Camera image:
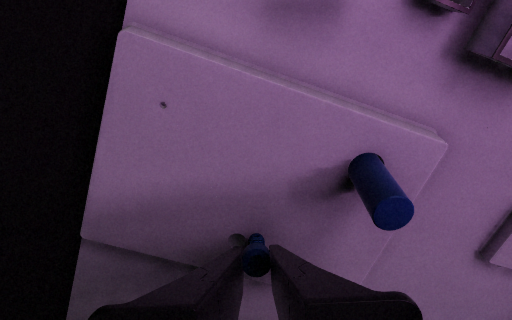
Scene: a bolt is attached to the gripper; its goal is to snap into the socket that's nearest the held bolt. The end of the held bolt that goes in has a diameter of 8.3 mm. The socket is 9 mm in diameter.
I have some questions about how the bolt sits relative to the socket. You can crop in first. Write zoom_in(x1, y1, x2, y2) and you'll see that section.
zoom_in(200, 210, 300, 310)
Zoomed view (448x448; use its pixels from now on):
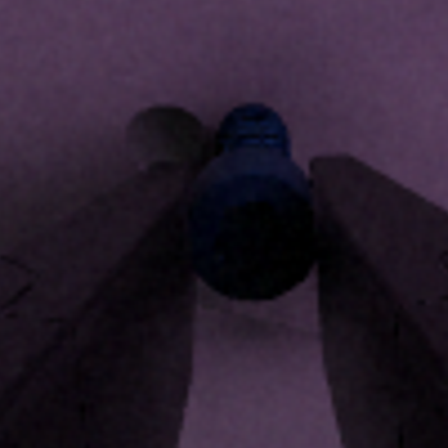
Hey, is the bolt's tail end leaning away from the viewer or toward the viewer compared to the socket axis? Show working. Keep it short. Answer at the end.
Leading end at [252, 139]
20 mm back along its center line: [254, 208]
If it were straight, that would be at [258, 267]
The difference has a component of 51.4 px toward the viewer
At about 7.72 px/mm, that's 51.4 / 7.72 = 6.7 mm
Its tail end leans asin(6.7 / 20) = 20° that way, so its leading end points away from the viewer
=> Toward
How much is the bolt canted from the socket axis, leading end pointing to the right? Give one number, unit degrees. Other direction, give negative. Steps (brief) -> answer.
Leading end at [252, 139]
20 mm back along its center line: [254, 208]
If it were straight, that would be at [258, 267]
The difference has a component of 3.8 px to the left
At about 10.0 px/mm, that's 3.8 / 10.0 = 0.4 mm
Its tail end leans asin(0.4 / 20) = 1° that way, so its leading end points to the right
=> 1
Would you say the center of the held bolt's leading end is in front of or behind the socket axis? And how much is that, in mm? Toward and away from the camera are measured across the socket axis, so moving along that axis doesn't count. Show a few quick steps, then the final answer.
Leading end at [252, 139], socket at [164, 138]
Gap along the axis ≈ 3.2 mm
Pushed straight in, it lands at [251, 121]
Its miss has a component of 15.5 px toward the viewer
Scale that way ≈ 7.07 px/mm
Offset = 15.5 / 7.07 = 2.2 mm
=> In front, 2.2 mm
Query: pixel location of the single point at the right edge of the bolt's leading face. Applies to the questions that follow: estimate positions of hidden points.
[290, 139]
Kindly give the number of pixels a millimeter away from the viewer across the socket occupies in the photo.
7.0
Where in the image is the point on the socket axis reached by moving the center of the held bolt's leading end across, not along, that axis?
[163, 157]
